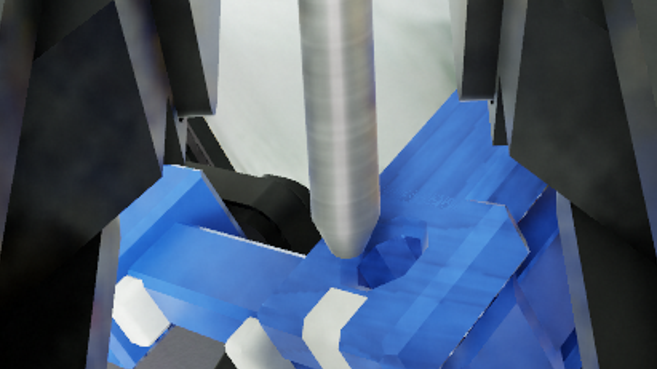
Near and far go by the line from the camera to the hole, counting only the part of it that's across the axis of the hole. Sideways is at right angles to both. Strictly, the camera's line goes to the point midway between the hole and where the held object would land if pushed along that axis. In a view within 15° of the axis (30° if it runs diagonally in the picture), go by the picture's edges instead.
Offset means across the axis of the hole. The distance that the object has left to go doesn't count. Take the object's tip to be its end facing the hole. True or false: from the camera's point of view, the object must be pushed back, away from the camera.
True
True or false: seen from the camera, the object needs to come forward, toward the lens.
False
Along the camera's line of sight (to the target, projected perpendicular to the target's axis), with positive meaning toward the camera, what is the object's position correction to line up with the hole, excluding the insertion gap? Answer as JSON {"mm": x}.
{"mm": -2.0}
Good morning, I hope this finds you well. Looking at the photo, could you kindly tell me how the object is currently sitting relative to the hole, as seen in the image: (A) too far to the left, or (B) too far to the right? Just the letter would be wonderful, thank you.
A
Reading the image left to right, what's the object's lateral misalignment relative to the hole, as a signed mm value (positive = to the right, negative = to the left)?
-2.6 mm
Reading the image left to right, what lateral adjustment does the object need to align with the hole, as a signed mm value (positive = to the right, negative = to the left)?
+2.6 mm
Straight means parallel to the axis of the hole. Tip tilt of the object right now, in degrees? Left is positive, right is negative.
+23°
